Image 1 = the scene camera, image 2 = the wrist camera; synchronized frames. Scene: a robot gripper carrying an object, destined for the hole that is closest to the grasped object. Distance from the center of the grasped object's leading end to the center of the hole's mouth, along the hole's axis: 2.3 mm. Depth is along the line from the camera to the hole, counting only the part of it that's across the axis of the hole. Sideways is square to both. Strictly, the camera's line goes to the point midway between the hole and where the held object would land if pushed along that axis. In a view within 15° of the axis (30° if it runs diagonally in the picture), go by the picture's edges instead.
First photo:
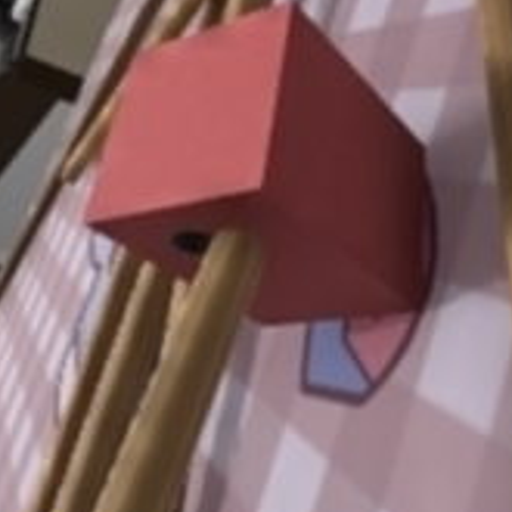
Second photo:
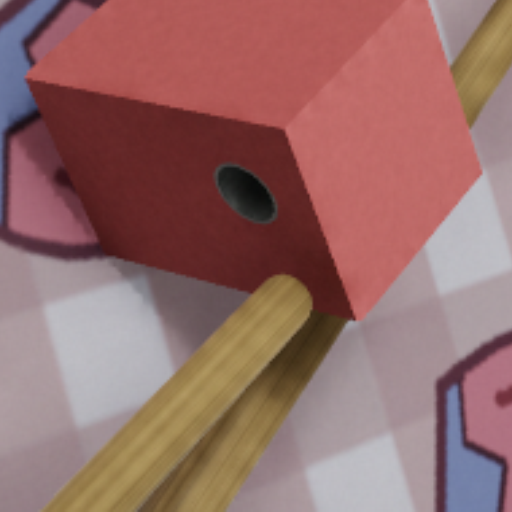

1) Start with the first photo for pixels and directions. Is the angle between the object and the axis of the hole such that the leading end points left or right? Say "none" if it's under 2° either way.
Right

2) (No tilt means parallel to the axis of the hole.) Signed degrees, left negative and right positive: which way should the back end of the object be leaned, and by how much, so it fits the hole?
+11°

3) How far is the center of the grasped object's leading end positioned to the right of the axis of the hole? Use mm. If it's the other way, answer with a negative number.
4

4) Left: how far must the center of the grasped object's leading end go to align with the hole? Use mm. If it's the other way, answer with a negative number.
4

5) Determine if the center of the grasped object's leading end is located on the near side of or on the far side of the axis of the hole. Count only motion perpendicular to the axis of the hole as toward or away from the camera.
Near side

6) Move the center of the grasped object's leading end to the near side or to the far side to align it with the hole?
Far side
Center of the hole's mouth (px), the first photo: x=199, y=243
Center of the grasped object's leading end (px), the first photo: x=243, y=237
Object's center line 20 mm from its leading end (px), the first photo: x=152, y=465
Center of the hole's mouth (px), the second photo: x=245, y=193
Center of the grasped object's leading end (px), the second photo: x=293, y=293
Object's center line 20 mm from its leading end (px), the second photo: x=169, y=424
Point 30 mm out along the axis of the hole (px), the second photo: x=29, y=425
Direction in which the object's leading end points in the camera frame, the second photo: [0.48, -0.43, 0.77]
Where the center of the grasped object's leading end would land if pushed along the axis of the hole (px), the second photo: x=307, y=276
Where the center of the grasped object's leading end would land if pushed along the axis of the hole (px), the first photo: x=247, y=215
